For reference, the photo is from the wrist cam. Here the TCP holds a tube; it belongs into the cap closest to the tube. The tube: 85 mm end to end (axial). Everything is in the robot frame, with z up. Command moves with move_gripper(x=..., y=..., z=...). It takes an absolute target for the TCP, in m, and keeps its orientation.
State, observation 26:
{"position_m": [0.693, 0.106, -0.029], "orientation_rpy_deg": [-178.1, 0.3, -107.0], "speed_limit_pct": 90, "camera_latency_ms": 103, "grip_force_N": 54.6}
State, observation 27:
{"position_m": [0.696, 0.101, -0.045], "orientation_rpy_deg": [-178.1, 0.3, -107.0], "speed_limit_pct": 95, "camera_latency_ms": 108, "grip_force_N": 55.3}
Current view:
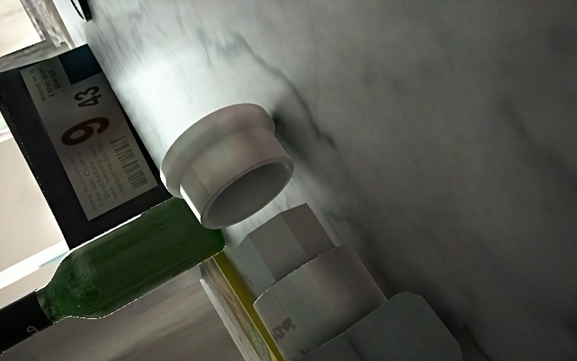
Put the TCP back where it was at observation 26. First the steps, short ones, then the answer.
Now at [0.696, 0.101, -0.045]
Move by [-0.003, 0.005, 0.016]
x: 0.696 - 0.003 = 0.693
y: 0.101 + 0.005 = 0.106
z: -0.045 + 0.016 = -0.029
Final answer: move_gripper(x=0.693, y=0.106, z=-0.029)
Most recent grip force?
55.3 N
